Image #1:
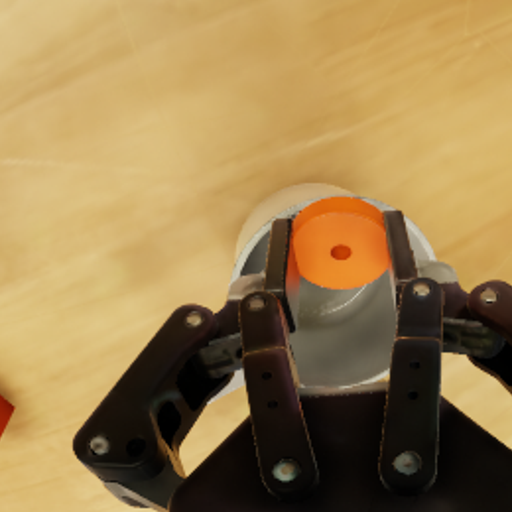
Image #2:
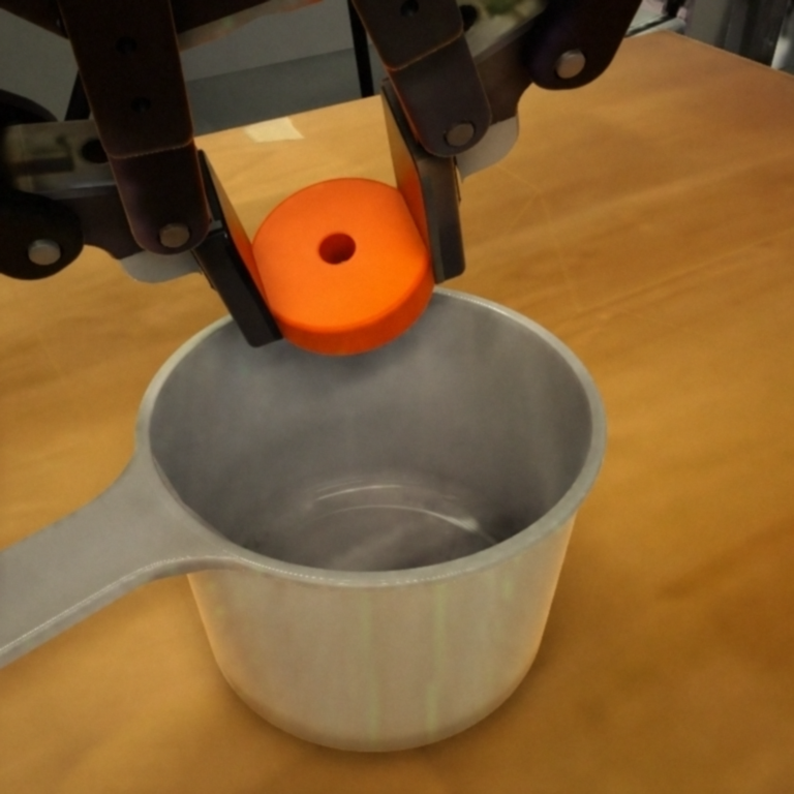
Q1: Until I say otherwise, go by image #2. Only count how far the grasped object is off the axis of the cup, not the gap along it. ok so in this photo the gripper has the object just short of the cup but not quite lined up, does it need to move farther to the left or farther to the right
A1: farther to the right
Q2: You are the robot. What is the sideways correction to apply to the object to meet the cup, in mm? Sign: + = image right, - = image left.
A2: +3.9 mm
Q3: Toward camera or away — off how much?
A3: 29.8 mm away from the camera.
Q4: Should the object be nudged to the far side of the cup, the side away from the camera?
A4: No
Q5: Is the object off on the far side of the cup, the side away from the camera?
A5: Yes
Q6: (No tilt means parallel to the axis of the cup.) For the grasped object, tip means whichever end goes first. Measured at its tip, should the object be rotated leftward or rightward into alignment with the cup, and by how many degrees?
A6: Leftward, 9°
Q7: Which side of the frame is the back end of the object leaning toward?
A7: Left
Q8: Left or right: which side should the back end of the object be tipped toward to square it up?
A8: Right
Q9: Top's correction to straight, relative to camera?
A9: 25° away from the camera.
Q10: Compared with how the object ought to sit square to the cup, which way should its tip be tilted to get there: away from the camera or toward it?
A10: Toward it
